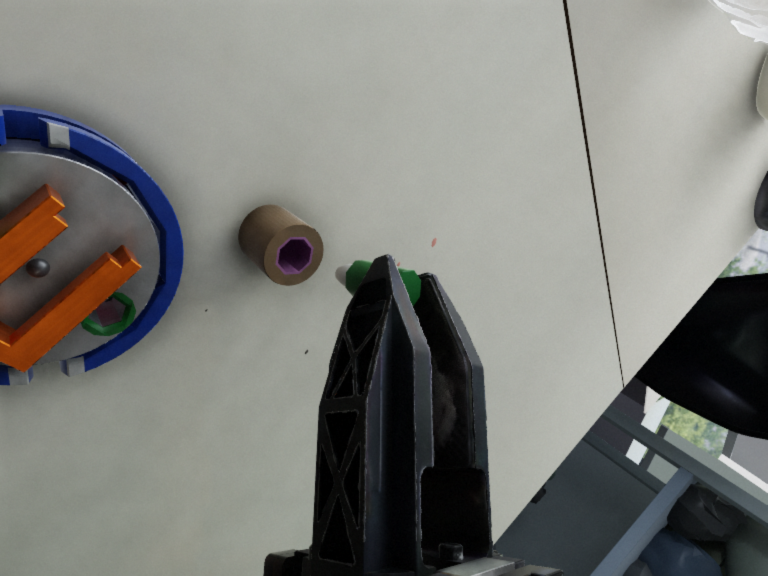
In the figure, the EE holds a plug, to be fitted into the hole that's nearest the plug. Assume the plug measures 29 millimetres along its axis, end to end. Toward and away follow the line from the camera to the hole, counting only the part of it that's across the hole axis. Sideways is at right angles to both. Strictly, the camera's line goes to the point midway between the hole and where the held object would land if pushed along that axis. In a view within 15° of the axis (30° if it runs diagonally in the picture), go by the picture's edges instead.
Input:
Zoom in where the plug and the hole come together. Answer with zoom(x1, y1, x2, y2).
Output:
zoom(240, 180, 470, 410)
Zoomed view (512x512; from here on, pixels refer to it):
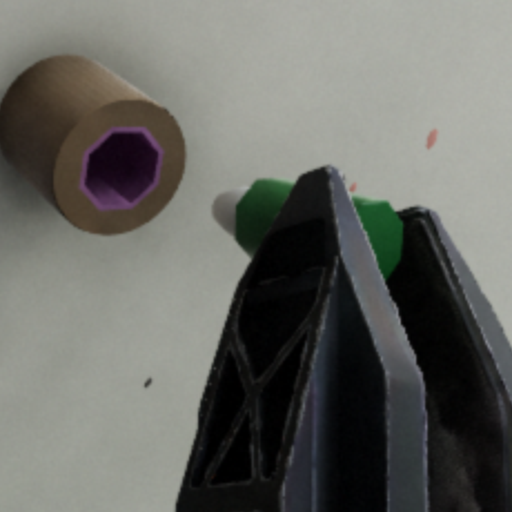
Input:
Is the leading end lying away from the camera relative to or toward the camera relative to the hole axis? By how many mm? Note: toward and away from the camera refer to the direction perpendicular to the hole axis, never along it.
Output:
Away, 3 mm
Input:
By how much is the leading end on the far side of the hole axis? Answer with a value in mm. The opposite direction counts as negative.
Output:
3
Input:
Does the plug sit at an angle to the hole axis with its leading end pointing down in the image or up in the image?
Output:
Down
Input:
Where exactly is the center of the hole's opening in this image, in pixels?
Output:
(122, 168)
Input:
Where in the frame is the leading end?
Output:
(224, 207)
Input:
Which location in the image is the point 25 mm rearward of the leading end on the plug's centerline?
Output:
(349, 240)
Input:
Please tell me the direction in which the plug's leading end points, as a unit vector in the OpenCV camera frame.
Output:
[-0.69, -0.18, 0.70]
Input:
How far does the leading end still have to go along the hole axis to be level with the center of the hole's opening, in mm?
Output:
21 mm
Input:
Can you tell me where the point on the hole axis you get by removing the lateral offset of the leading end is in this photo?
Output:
(191, 224)
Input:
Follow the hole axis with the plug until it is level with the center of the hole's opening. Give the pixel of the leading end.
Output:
(152, 154)
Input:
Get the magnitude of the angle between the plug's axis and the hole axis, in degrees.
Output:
14.7 degrees
